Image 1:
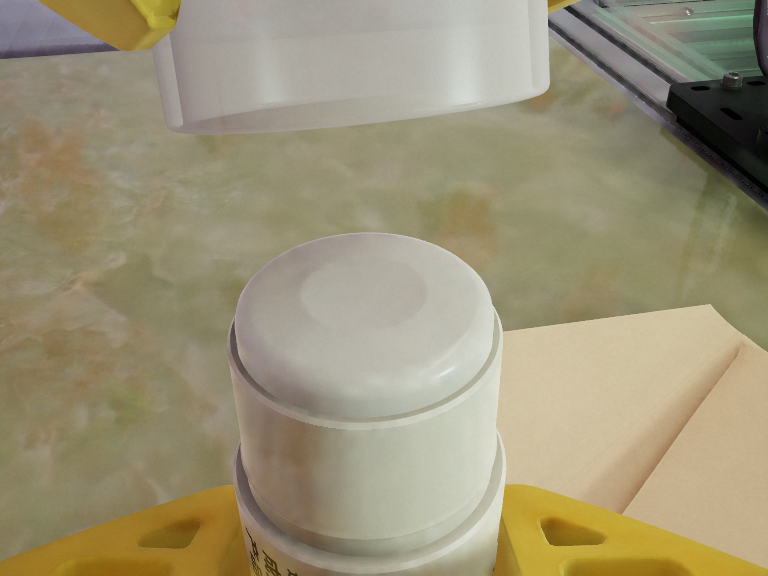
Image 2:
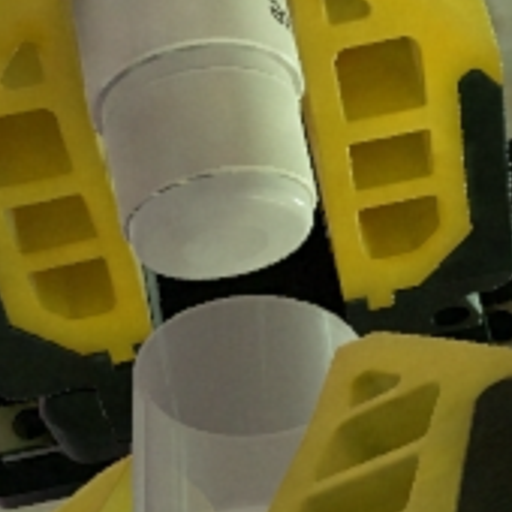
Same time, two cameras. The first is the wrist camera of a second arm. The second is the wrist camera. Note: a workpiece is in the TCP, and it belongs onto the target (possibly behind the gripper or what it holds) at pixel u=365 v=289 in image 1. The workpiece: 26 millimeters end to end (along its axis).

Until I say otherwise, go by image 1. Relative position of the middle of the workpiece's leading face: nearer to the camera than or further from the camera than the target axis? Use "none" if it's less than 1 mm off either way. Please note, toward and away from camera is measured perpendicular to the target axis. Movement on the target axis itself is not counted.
none
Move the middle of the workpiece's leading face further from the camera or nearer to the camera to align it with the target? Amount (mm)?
Further, 0.2 mm
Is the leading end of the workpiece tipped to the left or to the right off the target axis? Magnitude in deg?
Right, 5 degrees
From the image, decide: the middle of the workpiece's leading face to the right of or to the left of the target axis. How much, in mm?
Left, 0.3 mm
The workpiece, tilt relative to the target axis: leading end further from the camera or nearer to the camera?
Nearer
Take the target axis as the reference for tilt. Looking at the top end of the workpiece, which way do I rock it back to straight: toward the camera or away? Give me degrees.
Toward the camera, 19°
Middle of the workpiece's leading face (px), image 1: [358, 108]
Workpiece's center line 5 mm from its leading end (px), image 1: [350, 31]
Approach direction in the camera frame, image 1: [0.00, 0.81, 0.58]
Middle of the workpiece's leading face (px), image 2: [250, 371]
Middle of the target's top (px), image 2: [227, 246]
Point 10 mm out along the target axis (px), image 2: [244, 326]
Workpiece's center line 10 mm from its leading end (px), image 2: [255, 446]
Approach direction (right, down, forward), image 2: [-0.21, -0.92, 0.32]
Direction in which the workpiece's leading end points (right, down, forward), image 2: [-0.08, -0.79, 0.61]
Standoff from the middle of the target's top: 15.2 mm
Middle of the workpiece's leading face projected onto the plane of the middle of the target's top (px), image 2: [224, 247]
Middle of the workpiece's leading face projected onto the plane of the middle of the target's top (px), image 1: [361, 290]
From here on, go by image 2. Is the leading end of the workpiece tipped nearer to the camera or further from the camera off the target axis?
Further
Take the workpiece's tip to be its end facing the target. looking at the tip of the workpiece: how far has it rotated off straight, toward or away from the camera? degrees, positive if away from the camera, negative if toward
+18°
